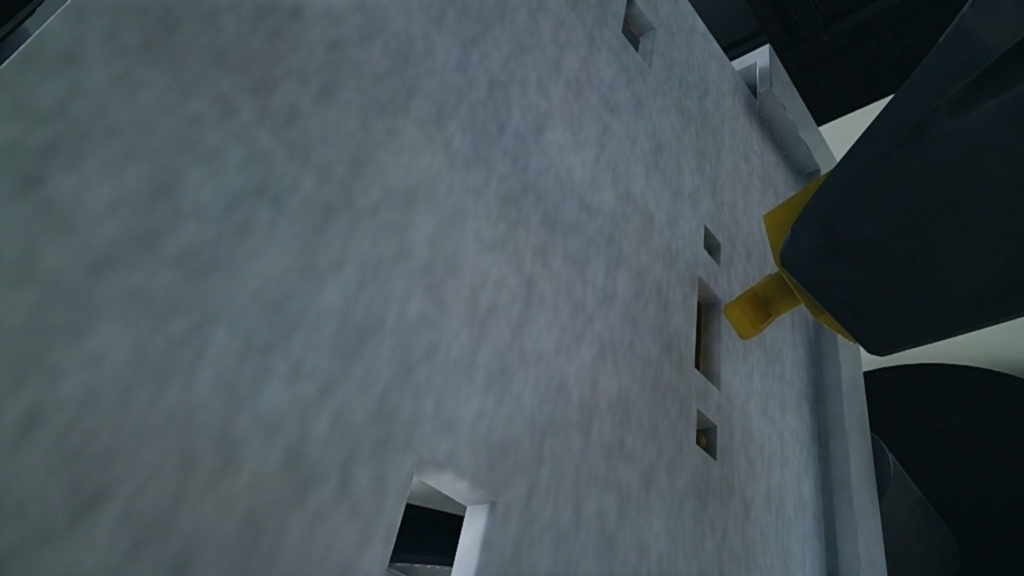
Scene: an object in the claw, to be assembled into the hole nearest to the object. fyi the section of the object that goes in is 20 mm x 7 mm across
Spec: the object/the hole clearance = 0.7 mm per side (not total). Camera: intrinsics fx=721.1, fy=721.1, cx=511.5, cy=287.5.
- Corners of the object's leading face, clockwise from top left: (717, 309), (756, 281), (778, 312), (741, 344)
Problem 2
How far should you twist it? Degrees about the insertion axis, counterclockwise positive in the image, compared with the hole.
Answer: +41
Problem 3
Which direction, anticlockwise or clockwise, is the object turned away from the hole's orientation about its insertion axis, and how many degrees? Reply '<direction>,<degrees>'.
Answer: clockwise,41
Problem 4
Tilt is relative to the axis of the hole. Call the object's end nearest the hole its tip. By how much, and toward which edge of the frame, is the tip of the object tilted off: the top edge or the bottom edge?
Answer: 13° toward the bottom edge
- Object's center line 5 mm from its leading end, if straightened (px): (776, 303)
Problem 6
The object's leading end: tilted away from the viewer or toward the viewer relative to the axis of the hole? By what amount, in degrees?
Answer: Away, 5°
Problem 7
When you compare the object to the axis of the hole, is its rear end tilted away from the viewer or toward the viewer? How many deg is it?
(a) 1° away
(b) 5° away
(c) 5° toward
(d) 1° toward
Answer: c
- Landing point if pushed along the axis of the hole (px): (686, 329)
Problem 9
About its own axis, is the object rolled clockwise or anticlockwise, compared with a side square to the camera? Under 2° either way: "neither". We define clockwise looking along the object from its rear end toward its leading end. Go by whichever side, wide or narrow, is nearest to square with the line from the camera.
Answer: Anticlockwise
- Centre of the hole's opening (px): (709, 331)
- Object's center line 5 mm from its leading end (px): (772, 297)
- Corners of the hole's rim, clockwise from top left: (700, 277), (721, 300), (720, 388), (696, 365)
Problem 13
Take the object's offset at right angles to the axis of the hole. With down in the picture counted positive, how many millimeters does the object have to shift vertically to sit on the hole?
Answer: 1.6 mm
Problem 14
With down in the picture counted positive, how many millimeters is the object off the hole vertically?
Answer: -1.6 mm
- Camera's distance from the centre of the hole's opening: 15.0 cm
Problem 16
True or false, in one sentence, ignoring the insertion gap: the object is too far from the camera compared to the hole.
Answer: False, it is not too far from the camera.
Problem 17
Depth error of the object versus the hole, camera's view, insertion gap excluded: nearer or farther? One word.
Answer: nearer
